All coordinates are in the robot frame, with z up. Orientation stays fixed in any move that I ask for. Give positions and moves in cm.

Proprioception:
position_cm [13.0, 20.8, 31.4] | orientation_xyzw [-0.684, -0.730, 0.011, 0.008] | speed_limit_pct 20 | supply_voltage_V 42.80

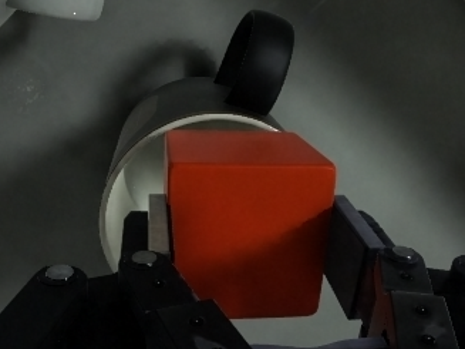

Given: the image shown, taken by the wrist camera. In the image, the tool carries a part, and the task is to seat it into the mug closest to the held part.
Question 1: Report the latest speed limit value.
20%
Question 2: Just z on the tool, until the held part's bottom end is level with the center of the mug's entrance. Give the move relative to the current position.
[0.0, 0.0, -0.3]
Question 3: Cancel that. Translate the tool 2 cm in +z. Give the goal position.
[13.0, 20.8, 33.4]
